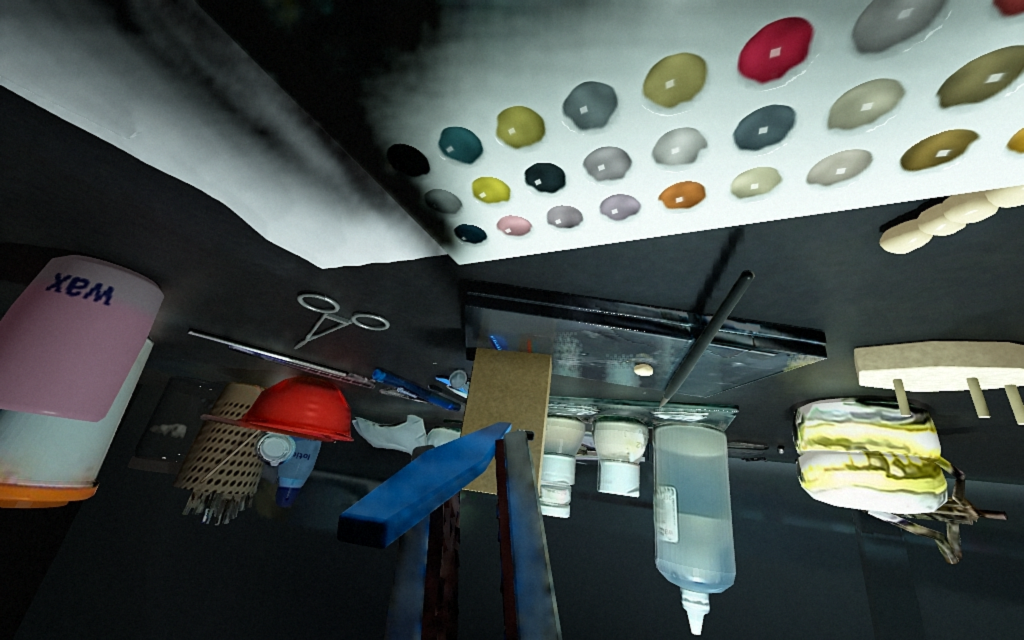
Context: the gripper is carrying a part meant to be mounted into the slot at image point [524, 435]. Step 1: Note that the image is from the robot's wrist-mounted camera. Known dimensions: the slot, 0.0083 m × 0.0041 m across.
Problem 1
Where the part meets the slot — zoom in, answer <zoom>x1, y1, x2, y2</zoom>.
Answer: <zoom>450, 370, 550, 470</zoom>
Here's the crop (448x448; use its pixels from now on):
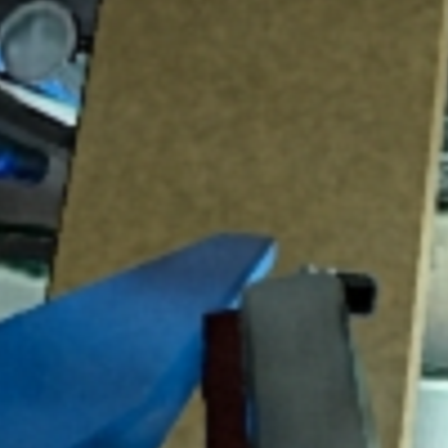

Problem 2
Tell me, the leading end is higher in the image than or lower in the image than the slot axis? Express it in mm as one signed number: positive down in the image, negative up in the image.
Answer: -2.9

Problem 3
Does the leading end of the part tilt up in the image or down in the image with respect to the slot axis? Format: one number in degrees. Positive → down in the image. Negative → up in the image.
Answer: -12

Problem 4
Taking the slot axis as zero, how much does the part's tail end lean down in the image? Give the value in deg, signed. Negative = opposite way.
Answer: 12

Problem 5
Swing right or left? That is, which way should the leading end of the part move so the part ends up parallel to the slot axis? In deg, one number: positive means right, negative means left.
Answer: 1

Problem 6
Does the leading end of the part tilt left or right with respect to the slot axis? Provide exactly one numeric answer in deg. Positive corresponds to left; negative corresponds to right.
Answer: 1
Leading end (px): (245, 246)
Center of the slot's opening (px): (334, 291)
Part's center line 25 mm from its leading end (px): (215, 267)
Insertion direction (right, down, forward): [0.11, 0.40, 0.91]
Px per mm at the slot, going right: 9.6
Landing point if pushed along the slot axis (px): (259, 264)
